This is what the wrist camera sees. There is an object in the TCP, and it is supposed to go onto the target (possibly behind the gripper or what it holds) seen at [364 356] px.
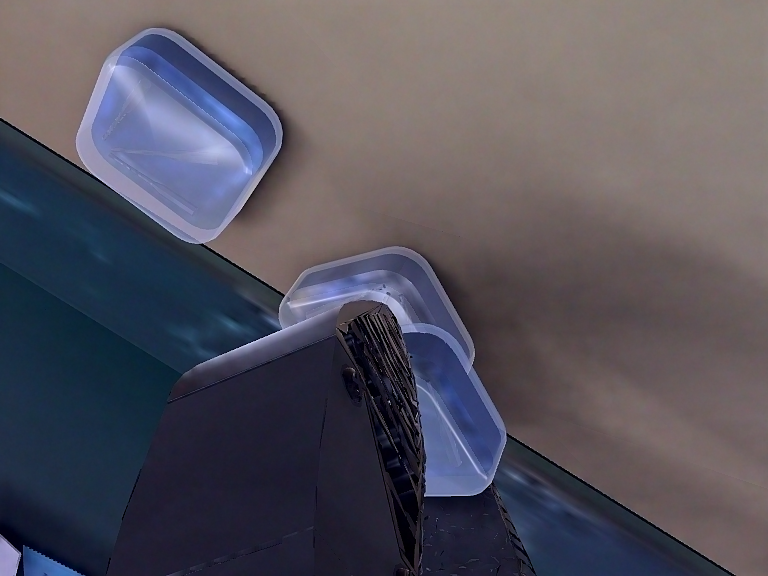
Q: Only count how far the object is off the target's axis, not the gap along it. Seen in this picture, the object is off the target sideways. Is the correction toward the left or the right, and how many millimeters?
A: Toward the left, 12 mm
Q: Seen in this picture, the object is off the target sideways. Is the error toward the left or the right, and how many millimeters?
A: Toward the right, 12 mm
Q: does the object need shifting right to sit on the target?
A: no
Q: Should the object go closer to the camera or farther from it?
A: Farther
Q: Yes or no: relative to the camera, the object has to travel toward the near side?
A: No
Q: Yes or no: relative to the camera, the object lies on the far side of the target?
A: No
